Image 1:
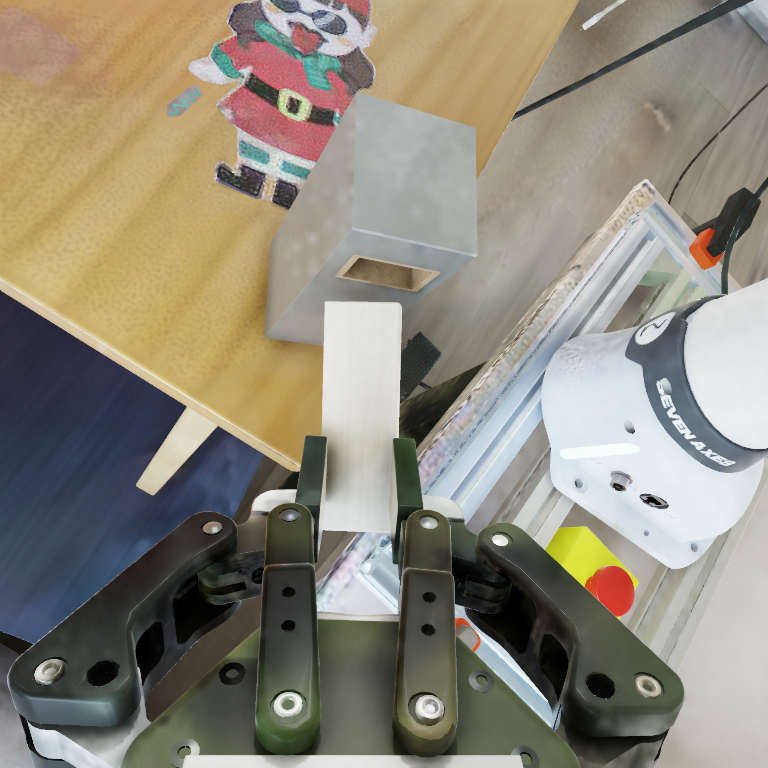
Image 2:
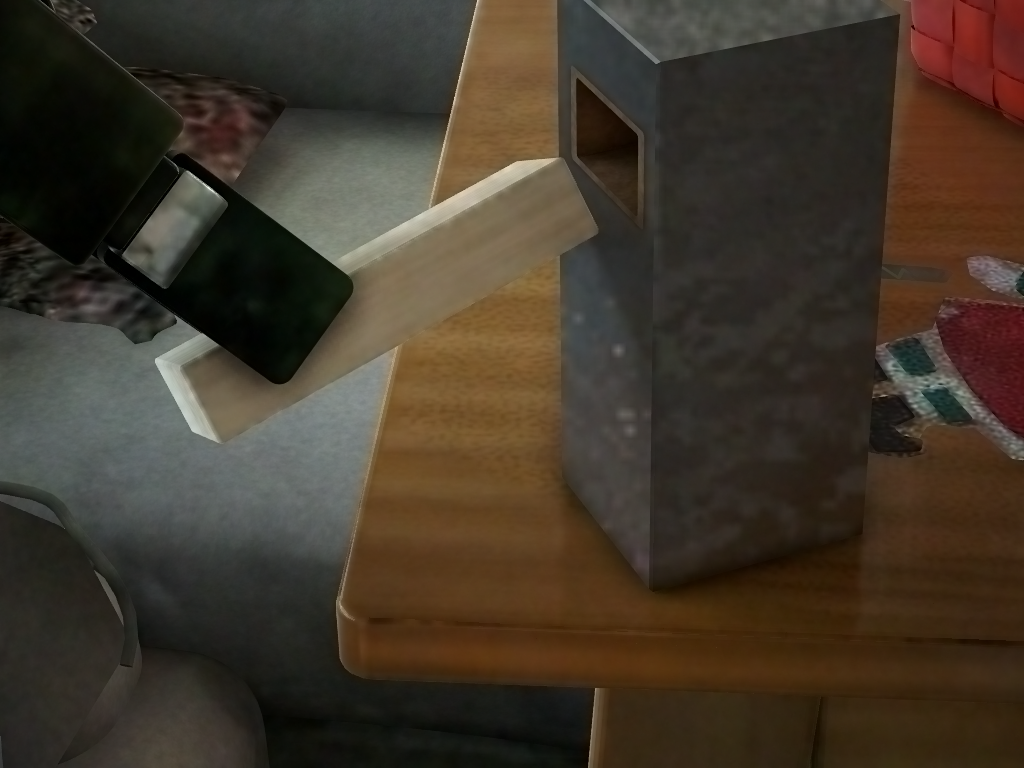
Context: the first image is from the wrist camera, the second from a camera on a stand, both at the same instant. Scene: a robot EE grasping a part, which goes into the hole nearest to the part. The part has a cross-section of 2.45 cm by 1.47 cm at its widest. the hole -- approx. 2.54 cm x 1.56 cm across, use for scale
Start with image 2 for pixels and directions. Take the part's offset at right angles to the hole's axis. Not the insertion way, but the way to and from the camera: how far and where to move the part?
8.2 mm closer to the camera
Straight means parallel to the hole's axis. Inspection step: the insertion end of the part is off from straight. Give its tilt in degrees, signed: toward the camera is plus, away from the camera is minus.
2°
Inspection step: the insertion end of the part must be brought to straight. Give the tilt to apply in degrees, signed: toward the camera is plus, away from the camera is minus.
-2°
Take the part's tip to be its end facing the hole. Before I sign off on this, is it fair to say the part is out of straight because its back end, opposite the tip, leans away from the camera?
Yes
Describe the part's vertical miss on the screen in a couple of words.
Too far down
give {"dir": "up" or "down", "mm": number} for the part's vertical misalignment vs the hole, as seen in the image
{"dir": "down", "mm": 6.6}
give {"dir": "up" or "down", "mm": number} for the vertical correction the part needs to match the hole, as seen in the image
{"dir": "up", "mm": 6.6}
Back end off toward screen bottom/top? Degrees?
Toward screen bottom, 16°
